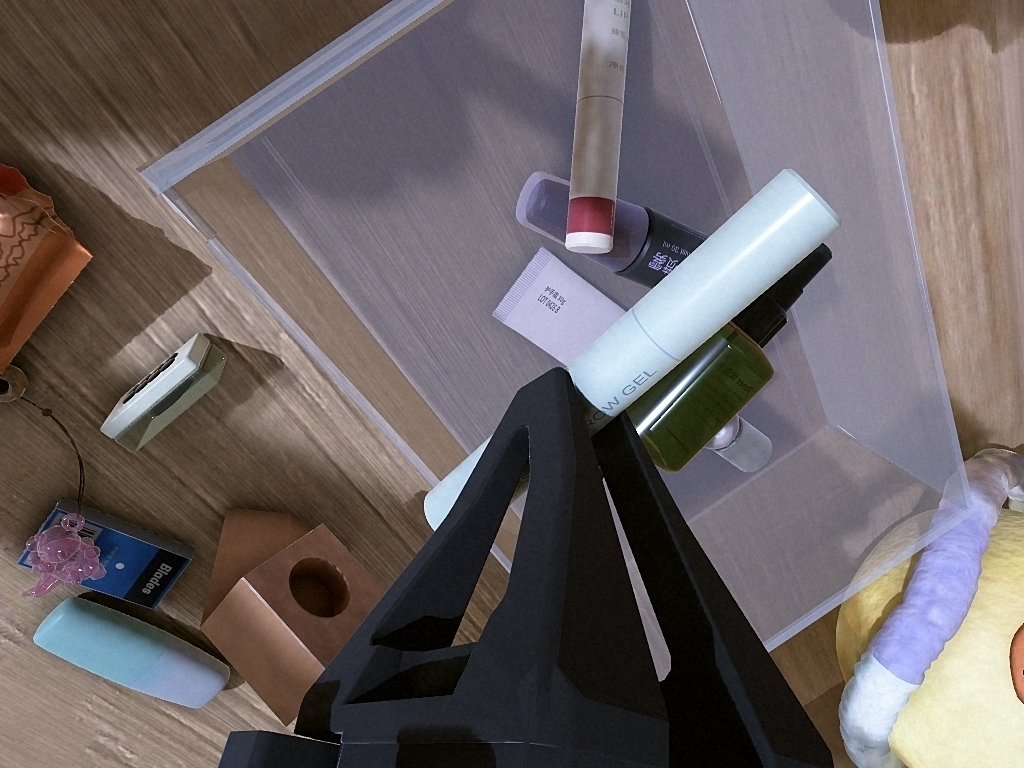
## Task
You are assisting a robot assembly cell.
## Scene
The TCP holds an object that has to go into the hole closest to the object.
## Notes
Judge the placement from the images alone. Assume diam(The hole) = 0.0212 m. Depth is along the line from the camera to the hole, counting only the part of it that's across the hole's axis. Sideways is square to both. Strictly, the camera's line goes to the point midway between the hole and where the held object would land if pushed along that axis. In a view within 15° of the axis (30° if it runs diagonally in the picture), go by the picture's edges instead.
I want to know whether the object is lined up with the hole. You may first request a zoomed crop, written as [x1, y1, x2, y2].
[220, 408, 580, 768]
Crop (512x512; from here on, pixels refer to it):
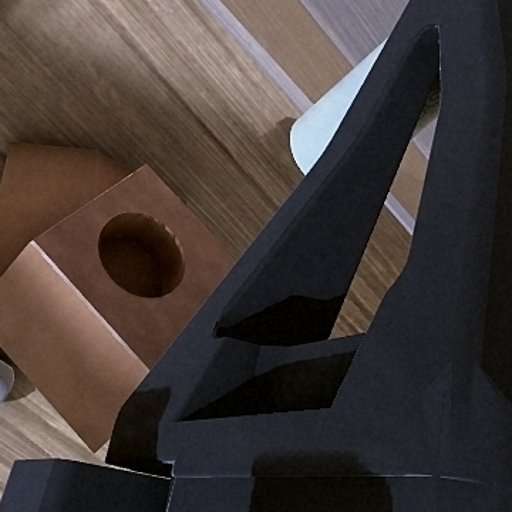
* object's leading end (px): [324, 154]
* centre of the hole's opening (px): [143, 253]
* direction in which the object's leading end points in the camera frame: [-0.64, 0.62, 0.46]
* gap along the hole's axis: 60.5 mm
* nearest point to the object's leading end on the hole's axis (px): [299, 84]
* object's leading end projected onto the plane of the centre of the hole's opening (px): [155, 325]
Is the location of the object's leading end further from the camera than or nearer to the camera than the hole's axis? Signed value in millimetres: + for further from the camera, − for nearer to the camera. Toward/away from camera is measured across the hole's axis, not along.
-11.0
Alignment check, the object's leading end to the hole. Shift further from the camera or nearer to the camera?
further
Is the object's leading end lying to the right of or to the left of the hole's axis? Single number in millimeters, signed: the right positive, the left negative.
12.7
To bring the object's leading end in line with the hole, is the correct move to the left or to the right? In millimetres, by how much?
left, 12.7 mm
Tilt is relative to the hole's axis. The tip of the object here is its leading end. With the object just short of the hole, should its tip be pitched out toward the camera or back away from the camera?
Out toward the camera
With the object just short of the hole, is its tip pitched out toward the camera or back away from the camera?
Back away from the camera
